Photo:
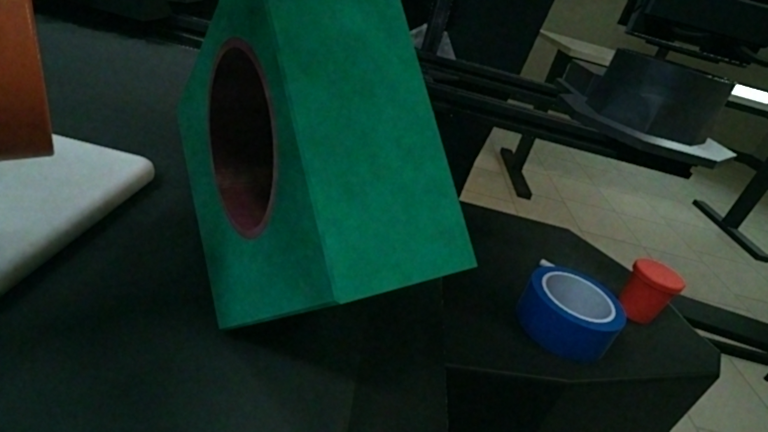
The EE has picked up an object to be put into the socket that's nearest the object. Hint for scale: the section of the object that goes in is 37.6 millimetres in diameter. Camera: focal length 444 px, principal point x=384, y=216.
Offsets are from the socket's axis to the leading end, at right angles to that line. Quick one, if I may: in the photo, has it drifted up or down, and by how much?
Up, 14.5 mm

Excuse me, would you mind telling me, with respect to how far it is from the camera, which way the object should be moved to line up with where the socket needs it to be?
Nearer the camera
